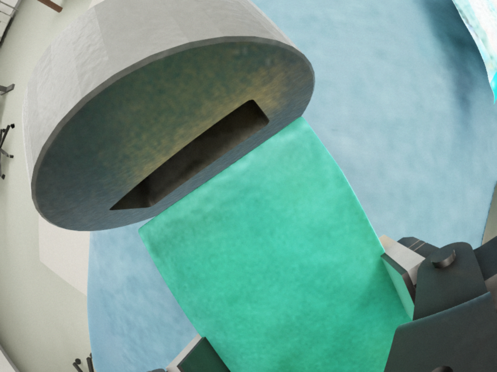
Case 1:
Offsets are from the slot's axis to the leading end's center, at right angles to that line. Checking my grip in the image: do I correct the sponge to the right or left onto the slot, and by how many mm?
Left, 9.0 mm
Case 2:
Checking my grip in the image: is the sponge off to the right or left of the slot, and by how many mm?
Right, 9.0 mm
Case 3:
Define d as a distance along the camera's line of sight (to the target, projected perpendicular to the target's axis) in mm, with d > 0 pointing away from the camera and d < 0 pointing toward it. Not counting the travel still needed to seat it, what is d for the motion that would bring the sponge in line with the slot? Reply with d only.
5.2
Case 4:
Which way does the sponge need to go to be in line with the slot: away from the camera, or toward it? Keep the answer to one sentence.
It needs to go away from the camera.
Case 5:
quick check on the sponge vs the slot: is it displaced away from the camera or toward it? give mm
toward the camera, 5.2 mm
